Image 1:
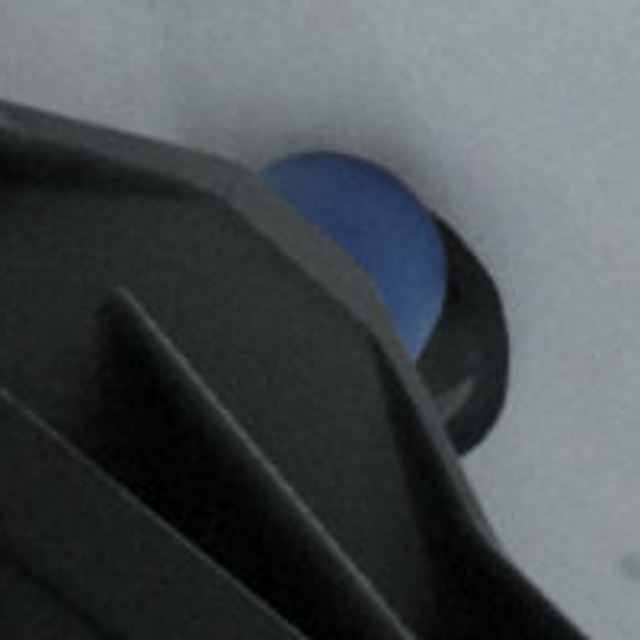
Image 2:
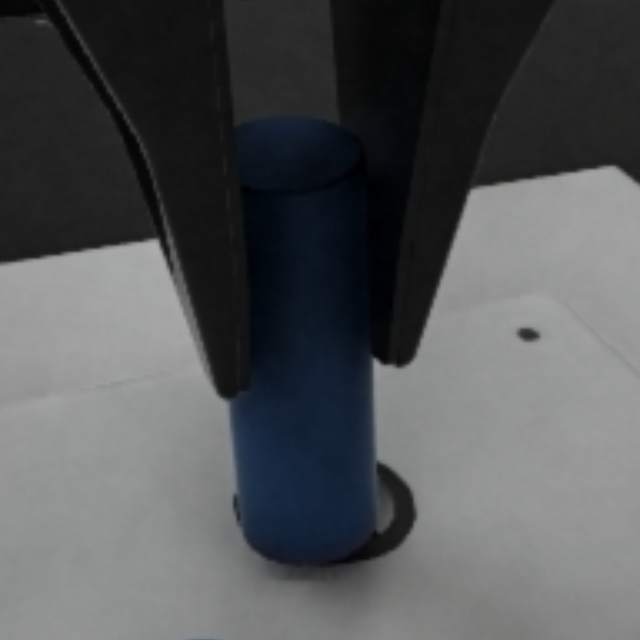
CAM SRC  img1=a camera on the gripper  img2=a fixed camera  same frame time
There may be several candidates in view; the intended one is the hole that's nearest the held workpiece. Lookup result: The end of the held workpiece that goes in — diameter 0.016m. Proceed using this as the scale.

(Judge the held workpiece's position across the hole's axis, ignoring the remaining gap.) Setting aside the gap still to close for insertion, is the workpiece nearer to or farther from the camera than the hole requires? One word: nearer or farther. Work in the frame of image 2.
nearer

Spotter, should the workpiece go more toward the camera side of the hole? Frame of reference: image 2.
No

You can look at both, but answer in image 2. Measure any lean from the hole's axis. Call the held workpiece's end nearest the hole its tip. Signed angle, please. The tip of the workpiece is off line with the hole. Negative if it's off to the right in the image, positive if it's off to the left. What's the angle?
-7°

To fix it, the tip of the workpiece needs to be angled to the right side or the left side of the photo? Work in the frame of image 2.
It needs to be angled to the left side.

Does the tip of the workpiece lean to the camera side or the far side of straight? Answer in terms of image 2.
It leans to the far side, by 3°.
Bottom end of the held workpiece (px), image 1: [330, 263]
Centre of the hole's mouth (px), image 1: [354, 333]
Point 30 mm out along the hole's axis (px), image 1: [213, 535]
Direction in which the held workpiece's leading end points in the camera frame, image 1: [0.33, -0.11, 0.94]
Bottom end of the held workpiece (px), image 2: [310, 520]
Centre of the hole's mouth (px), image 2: [324, 503]
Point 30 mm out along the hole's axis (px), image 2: [345, 296]
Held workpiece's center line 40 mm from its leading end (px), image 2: [289, 234]
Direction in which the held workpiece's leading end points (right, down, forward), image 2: [-0.03, 0.84, 0.54]
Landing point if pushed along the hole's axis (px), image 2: [308, 533]
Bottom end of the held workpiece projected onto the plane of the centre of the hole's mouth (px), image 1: [338, 252]
